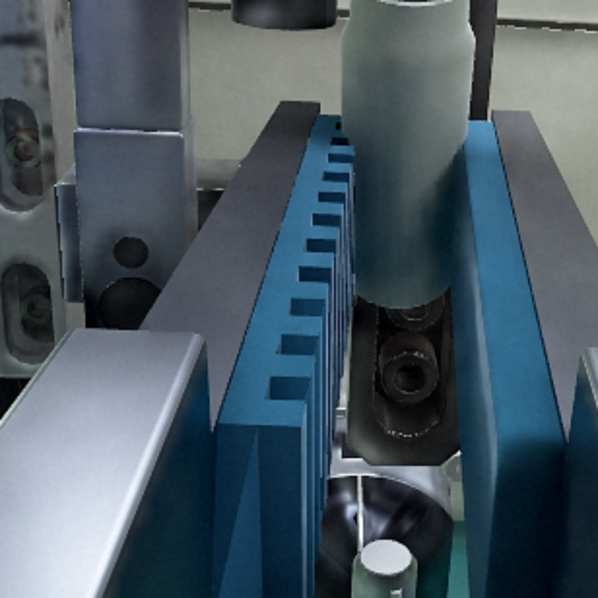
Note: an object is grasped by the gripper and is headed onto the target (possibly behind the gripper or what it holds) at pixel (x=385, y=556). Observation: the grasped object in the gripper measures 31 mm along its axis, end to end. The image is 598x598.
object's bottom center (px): (398, 272)
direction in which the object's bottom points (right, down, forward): [-0.05, 0.78, 0.62]
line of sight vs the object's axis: 48 degrees
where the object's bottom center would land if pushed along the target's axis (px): (380, 573)

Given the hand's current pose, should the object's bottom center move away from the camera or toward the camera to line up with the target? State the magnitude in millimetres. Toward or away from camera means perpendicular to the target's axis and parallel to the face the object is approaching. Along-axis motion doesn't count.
away, 3 mm

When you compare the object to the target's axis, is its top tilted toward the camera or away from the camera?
toward

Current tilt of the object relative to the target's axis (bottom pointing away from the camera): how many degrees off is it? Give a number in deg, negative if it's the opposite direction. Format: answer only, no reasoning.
19

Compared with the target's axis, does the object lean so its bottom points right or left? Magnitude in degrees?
right, 1 degree
